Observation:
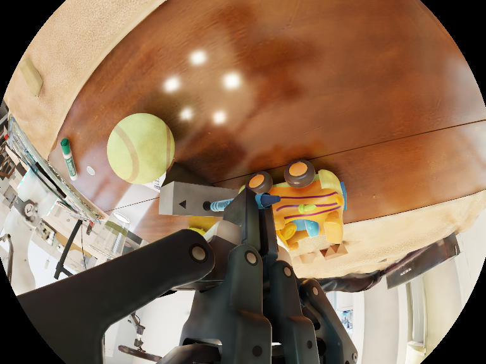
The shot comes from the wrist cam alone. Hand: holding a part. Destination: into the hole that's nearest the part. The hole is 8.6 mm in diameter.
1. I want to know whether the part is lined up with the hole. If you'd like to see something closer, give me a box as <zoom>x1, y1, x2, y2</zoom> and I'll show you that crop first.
<zoom>160, 160, 260, 260</zoom>
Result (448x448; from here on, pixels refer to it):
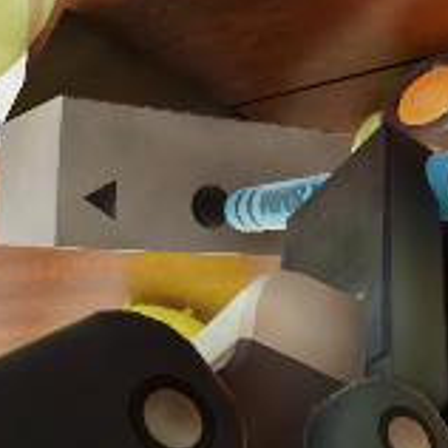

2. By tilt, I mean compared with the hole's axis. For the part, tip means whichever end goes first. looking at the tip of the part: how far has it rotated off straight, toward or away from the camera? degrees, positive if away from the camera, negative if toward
+10.9°

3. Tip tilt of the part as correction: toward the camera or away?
As correction, the tip should be tilted 10.9° toward the camera.

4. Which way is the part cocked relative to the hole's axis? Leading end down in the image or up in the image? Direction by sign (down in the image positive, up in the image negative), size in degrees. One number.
0.9

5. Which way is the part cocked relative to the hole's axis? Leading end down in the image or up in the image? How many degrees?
down, 0.9°

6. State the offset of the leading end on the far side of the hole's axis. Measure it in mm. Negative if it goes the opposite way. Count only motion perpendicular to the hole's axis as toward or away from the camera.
4.6

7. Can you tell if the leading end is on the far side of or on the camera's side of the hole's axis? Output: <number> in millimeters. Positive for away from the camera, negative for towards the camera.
4.6

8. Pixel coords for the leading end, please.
(241, 210)

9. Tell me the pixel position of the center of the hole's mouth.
(211, 206)

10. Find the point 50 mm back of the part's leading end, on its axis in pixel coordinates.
(372, 195)

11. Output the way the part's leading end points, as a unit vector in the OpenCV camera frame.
[-0.50, 0.17, 0.85]

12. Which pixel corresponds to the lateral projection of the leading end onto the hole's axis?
(220, 206)

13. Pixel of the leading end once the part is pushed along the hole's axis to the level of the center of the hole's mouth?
(232, 210)
